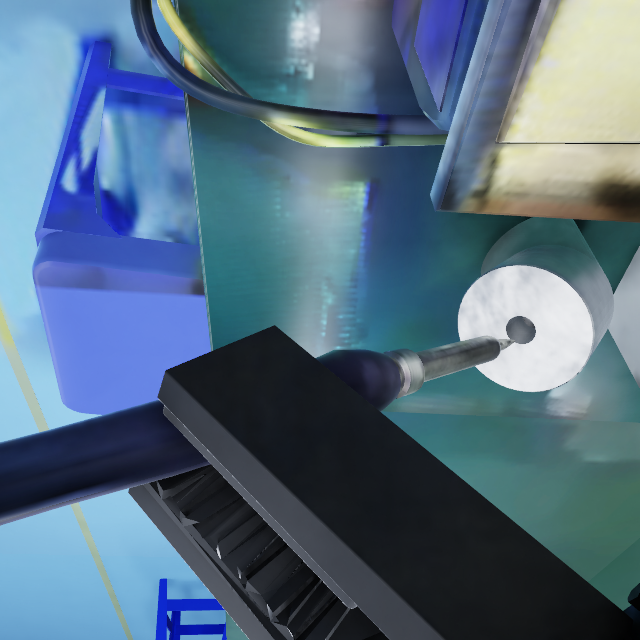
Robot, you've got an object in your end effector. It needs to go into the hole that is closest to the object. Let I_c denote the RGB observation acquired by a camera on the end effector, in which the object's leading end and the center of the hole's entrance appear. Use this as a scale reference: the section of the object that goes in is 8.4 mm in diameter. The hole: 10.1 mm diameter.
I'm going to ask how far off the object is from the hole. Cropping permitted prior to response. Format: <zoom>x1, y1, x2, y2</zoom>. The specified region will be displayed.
<zoom>460, 310, 560, 410</zoom>
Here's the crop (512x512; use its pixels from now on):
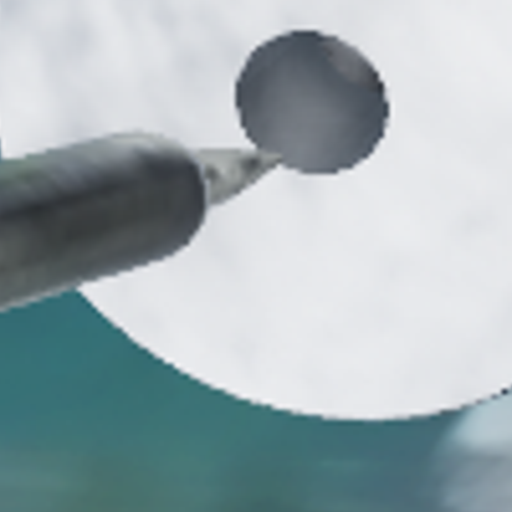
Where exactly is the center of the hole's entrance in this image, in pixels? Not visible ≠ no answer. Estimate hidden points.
(310, 103)
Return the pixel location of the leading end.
(275, 159)
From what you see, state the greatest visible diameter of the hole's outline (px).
158 px
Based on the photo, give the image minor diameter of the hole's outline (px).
140 px
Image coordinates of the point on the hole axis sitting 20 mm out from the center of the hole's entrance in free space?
(212, 199)
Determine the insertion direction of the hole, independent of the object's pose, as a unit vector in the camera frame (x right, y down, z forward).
[0.58, -0.28, 0.77]
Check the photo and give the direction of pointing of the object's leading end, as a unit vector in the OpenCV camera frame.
[0.73, -0.11, 0.68]
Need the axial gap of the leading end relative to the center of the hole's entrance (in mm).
1.5 mm
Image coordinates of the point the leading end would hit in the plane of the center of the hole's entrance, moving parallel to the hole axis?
(282, 152)
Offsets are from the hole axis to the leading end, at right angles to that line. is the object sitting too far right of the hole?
no
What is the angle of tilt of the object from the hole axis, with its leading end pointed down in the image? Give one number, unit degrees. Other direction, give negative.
+7
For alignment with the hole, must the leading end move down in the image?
No
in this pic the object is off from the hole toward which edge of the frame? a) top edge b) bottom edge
b
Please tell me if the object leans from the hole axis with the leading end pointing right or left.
Right
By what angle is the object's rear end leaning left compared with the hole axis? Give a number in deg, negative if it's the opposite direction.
+12
